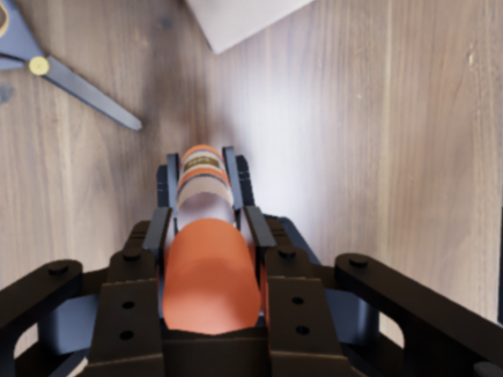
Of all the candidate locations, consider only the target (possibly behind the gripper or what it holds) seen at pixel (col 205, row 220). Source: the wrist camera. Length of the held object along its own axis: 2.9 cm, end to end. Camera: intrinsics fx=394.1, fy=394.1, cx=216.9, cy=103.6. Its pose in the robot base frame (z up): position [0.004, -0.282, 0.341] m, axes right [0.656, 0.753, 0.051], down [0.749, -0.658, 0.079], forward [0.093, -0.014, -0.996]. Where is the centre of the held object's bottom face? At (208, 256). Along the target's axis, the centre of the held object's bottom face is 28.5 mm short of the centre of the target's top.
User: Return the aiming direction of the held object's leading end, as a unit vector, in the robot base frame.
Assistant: [0.00, 0.00, -1.00]
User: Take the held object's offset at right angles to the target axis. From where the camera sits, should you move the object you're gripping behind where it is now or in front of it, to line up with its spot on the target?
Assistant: In front
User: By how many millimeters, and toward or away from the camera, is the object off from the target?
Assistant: 1.7 mm away from the camera.
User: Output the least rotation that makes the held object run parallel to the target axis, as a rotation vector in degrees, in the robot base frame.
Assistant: [0, 0, 0]
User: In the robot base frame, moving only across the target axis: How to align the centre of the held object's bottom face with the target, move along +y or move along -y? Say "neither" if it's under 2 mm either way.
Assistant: neither
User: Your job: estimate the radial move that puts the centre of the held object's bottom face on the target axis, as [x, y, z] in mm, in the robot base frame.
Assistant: [-1.6, 0.8, 0.0]
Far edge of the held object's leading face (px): (211, 294)
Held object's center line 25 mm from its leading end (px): (211, 298)
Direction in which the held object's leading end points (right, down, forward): [-0.05, -0.08, 1.00]
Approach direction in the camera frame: [-0.05, -0.08, 1.00]
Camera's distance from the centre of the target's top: 16.9 cm
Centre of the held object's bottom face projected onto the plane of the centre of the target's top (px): (206, 224)
